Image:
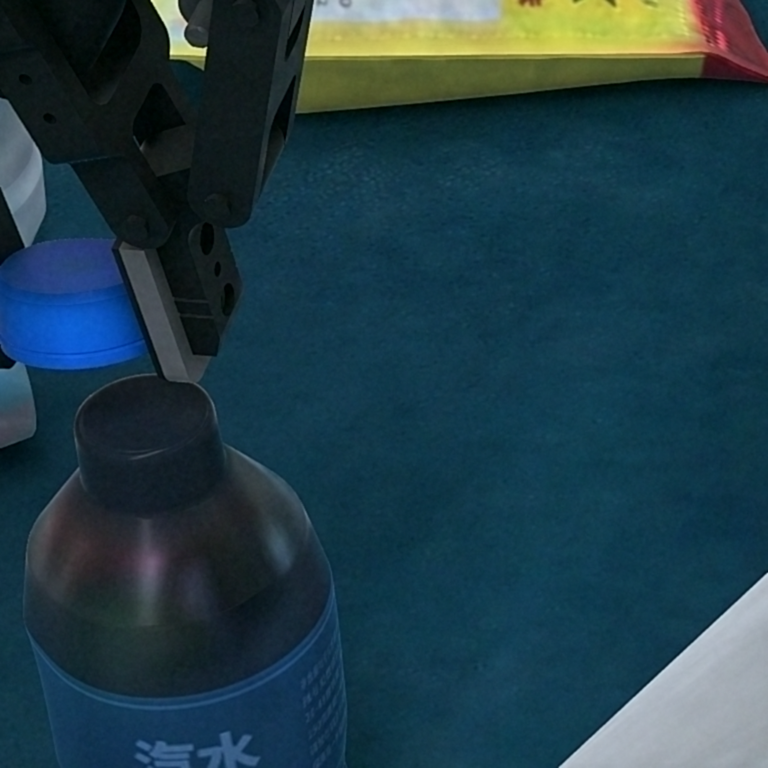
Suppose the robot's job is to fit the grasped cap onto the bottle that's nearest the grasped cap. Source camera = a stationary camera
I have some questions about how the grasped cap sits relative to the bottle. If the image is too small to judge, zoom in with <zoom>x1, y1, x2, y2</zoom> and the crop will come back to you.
<zoom>0, 210, 310, 520</zoom>
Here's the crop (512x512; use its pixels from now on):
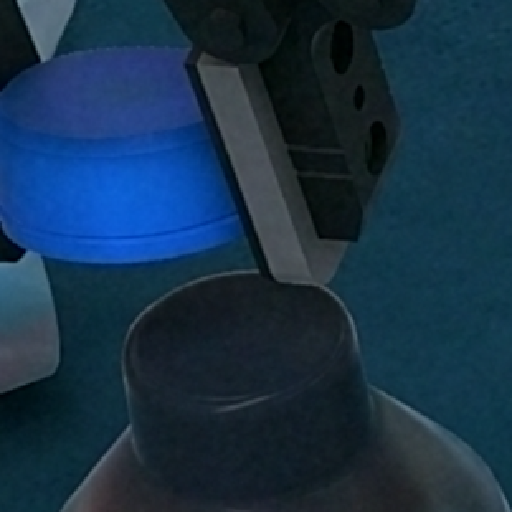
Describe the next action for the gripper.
Swing the grasped cap's upper end 3° left and 13° to the near side, pivoting on its lower end. Move the grasped cap 8 mm right and 7 mm to the near side. Then slide it straight on.
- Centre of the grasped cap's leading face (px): [146, 205]
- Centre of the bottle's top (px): [235, 333]
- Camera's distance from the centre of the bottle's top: 59.5 cm
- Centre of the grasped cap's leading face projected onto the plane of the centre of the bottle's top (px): [166, 308]
